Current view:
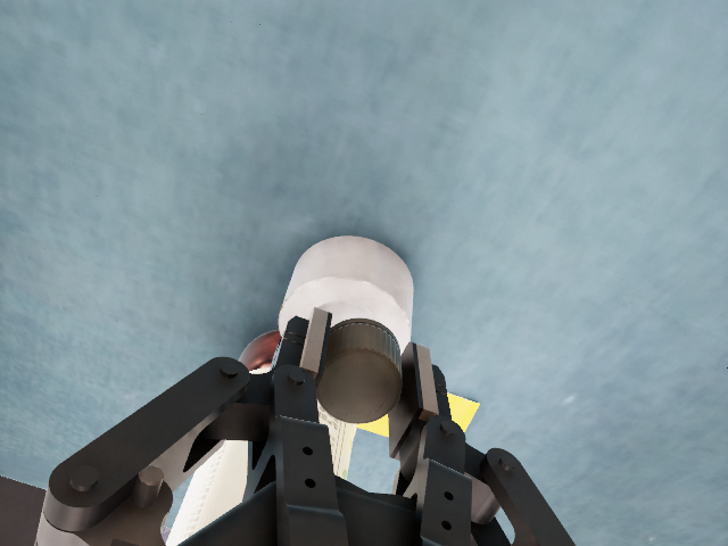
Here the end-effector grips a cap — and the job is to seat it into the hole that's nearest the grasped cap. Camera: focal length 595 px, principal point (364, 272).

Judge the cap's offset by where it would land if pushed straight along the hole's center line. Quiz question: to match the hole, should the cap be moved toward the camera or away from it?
Away from it

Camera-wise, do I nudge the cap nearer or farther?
farther

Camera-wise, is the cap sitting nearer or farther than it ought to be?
nearer

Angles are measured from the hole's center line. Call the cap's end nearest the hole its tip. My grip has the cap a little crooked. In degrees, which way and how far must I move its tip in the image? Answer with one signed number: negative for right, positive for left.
-4°

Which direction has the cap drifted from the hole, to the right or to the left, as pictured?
It has drifted to the right.

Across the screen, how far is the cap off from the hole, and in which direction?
7.4 mm to the right

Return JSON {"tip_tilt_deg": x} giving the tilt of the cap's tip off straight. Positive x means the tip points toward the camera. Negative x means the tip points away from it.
{"tip_tilt_deg": -11}

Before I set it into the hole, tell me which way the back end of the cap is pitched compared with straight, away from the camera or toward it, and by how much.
Toward the camera by 11°
